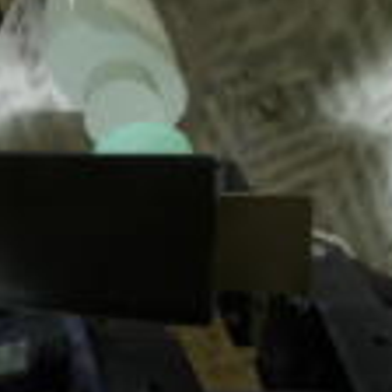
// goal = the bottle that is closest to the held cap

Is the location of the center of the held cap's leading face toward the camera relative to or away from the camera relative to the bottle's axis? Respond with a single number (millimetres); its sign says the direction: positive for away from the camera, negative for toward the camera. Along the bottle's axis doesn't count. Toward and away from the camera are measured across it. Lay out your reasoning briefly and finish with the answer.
Leading end at [141, 159], bottle at [123, 117]
Gap along the axis ≈ 5.4 mm
Pushed straight on, it lands at [138, 148]
Its miss has a component of 34.0 px away from the camera
Scale that way ≈ 3.99 px/mm
Offset = 34.0 / 3.99 = 8.5 mm
=> 8.5
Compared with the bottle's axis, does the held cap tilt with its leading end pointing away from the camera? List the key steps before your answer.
If it were straight, the held cap would be seen about 28° from end-on
It's seen about 44° from end-on
Its back end leans 44 - 28 = 16° away from the camera, so its leading end points toward the camera
=> no
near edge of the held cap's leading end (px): [133, 122]
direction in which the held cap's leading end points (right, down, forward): [0.00, -0.67, 0.74]
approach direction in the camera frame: [0.06, -0.45, 0.89]
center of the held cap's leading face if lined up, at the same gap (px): [125, 127]
